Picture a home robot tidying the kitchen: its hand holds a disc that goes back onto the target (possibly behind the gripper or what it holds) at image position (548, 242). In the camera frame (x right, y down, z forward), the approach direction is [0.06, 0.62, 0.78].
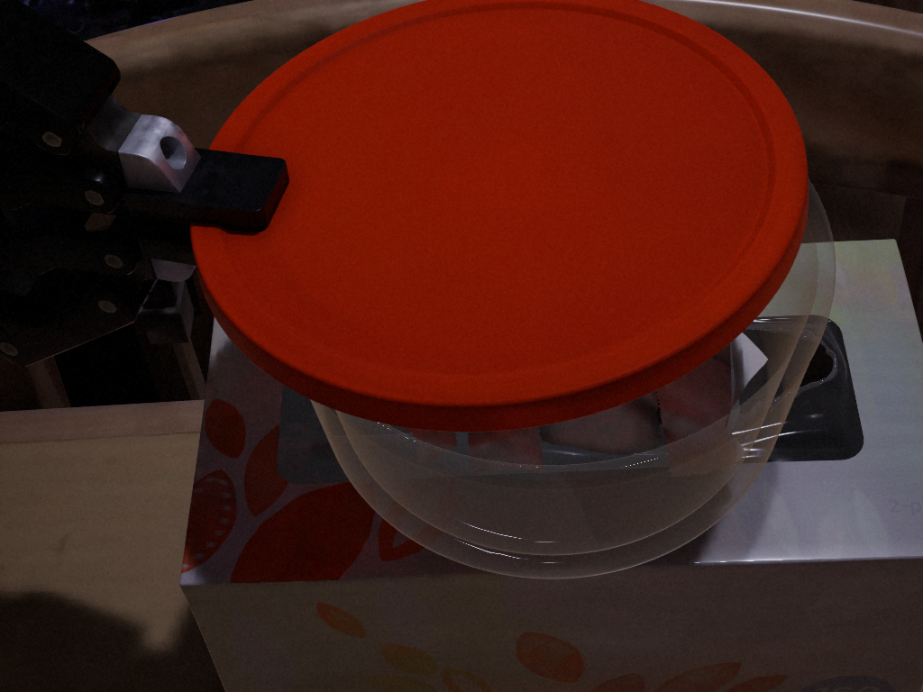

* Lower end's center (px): [495, 193]
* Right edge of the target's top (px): [834, 231]
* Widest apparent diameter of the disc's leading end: 616 px
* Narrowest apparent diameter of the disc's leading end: 416 px
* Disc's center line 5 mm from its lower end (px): [493, 179]
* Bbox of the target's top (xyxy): [269, 57, 836, 477]
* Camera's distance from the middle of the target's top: 38.4 cm
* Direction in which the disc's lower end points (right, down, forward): [0.12, 0.66, 0.74]
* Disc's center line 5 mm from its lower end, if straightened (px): [494, 179]
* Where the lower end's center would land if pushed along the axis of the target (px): [497, 237]
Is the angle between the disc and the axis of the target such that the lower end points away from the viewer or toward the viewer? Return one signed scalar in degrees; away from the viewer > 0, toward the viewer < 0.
-3
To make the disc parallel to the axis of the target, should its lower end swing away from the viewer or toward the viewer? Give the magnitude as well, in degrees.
Away, 3°
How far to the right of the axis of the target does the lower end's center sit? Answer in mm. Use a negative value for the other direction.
-13.7
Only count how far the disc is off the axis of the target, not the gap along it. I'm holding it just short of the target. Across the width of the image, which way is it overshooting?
To the left.
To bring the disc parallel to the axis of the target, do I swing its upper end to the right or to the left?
Right
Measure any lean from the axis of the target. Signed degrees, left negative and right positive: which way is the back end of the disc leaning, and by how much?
-4°
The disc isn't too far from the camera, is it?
Yes, it is.
